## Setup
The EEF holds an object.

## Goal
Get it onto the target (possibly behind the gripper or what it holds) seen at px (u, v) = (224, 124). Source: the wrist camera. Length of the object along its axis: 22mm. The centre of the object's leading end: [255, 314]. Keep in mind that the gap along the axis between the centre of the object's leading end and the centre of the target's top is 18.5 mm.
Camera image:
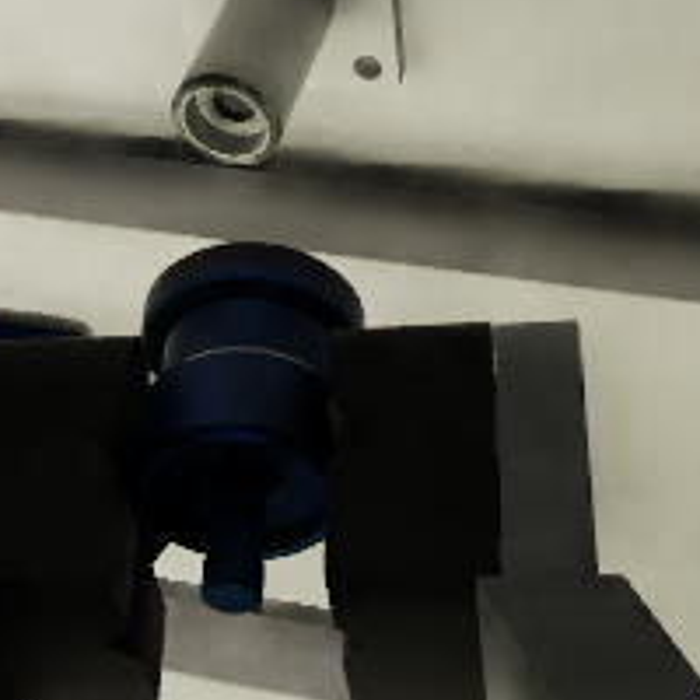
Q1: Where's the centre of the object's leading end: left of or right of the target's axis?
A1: right
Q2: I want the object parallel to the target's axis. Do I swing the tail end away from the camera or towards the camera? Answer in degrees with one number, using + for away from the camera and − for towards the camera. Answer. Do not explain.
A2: 4
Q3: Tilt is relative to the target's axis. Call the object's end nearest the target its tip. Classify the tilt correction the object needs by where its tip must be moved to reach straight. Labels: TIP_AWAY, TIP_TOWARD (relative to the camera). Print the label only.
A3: TIP_TOWARD
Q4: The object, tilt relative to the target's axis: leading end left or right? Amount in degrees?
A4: left, 13 degrees
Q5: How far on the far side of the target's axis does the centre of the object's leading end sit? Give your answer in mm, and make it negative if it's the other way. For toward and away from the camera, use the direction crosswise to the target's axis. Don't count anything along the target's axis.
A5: -3.9
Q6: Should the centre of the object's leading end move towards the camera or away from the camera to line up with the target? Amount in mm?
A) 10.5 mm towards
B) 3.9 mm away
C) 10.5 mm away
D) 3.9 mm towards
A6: B
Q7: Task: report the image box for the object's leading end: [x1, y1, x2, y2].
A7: [145, 236, 365, 387]
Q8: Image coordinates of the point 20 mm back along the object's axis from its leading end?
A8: [233, 572]
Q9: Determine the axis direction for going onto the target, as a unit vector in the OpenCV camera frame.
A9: [0.30, -0.65, 0.70]
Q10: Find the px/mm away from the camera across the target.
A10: 9.7
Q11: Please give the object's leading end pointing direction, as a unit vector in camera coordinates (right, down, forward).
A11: [0.07, -0.67, 0.74]
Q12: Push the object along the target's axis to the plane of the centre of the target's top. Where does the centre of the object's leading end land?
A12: [331, 129]
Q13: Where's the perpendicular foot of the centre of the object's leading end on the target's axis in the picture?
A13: [138, 304]
